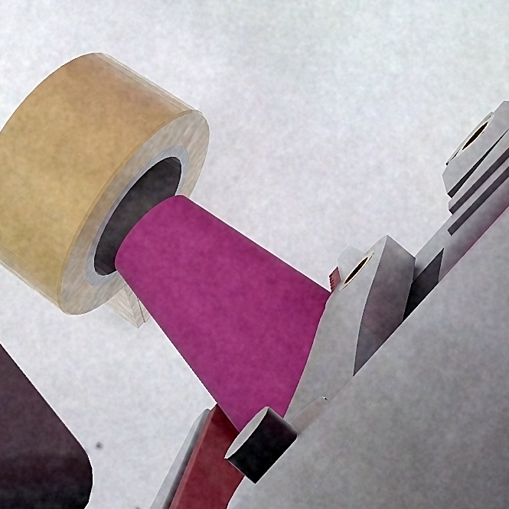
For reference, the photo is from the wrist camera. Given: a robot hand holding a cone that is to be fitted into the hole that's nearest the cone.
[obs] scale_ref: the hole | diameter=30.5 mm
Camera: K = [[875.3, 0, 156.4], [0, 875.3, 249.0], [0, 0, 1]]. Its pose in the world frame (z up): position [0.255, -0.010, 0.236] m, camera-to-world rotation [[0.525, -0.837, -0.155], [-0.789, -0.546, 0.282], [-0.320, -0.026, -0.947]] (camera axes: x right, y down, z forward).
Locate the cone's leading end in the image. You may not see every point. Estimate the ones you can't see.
[151, 234]

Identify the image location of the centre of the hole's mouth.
[139, 217]

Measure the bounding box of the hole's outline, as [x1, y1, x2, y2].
[93, 156, 181, 275]

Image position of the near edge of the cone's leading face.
[136, 222]

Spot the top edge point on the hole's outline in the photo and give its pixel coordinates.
[178, 158]

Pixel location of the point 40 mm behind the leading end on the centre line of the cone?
[290, 362]

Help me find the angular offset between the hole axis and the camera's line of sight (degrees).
71 degrees

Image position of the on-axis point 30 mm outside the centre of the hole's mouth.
[252, 294]

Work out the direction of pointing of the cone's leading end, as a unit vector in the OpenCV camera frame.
[-0.69, -0.64, 0.34]

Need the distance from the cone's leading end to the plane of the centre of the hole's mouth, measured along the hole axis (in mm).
5 mm

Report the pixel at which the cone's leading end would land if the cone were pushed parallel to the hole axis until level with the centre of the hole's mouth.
[133, 221]

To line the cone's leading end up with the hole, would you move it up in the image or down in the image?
Up

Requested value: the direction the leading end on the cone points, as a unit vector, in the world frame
[0.12, 0.99, -0.08]

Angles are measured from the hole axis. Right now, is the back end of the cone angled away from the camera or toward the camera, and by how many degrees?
Toward the camera, 4 degrees

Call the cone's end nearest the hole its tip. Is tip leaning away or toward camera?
away

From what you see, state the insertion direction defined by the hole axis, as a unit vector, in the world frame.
[0.00, 1.00, 0.00]

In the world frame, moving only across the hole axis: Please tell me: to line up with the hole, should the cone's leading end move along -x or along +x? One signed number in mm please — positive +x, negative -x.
1

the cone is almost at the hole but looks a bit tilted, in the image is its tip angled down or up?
its tip is angled up.

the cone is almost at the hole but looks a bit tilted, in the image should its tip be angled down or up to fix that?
its tip should be angled down.

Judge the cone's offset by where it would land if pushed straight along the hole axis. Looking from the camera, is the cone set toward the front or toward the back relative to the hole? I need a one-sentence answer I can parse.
It is set toward the front.
